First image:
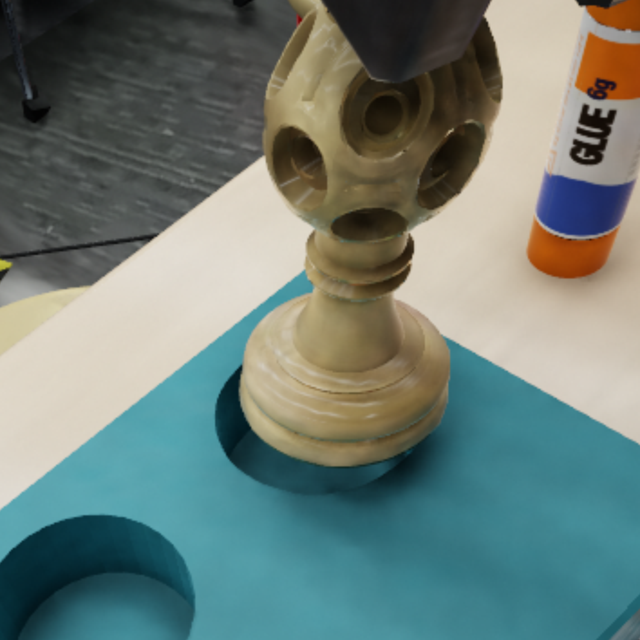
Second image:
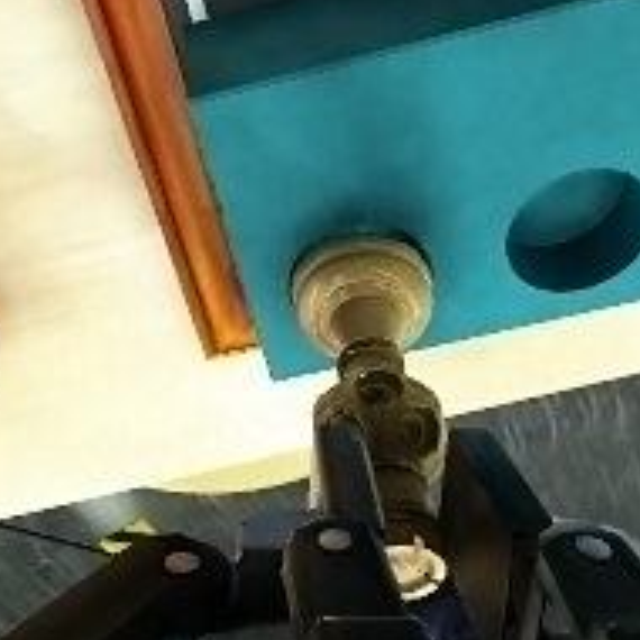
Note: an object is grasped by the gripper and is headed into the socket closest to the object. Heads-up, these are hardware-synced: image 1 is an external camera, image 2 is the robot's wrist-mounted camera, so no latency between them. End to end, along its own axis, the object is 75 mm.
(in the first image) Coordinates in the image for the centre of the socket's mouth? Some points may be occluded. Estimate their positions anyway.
(316, 410)

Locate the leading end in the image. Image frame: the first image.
(340, 394)

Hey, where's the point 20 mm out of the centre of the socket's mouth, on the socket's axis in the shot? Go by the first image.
(317, 318)

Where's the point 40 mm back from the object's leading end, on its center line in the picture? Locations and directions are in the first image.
(368, 148)

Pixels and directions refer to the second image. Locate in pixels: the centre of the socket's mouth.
(359, 284)

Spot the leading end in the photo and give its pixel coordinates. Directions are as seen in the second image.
(360, 288)

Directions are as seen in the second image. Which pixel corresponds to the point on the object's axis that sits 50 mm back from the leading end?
(383, 461)

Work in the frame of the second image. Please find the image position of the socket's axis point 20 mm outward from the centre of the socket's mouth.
(374, 342)

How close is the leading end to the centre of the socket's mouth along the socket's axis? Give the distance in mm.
6.9 mm

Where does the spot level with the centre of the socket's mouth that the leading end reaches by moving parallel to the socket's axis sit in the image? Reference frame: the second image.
(355, 269)

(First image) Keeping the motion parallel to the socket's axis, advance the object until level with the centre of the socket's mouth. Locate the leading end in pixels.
(339, 423)

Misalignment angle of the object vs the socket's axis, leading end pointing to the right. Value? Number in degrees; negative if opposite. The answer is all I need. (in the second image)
4

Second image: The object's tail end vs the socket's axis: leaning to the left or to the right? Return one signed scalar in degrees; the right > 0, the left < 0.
-4

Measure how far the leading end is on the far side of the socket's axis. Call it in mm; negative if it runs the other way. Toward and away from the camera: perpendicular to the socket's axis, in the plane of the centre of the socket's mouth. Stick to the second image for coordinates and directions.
-4.4

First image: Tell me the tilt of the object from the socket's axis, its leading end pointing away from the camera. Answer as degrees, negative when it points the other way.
-3
